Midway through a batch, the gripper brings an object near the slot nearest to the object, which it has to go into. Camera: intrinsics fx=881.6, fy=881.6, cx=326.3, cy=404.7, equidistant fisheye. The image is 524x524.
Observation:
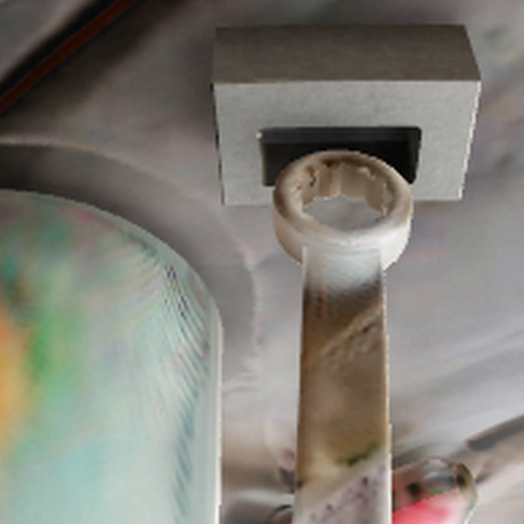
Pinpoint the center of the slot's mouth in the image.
(339, 156)
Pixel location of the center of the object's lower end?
(341, 166)
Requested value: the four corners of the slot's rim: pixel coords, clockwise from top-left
(257, 128), (422, 125), (415, 184), (260, 187)
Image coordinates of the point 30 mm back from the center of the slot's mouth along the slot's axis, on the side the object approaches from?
(352, 289)
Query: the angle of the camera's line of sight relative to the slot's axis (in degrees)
41
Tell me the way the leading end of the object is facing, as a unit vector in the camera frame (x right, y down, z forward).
[0.03, -0.84, 0.54]
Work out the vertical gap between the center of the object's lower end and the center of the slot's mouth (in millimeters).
3
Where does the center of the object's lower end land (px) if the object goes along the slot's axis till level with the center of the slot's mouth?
(340, 154)
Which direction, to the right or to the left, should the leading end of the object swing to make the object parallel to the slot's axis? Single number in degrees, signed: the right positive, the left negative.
-5
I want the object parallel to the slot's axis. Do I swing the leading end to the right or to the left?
left
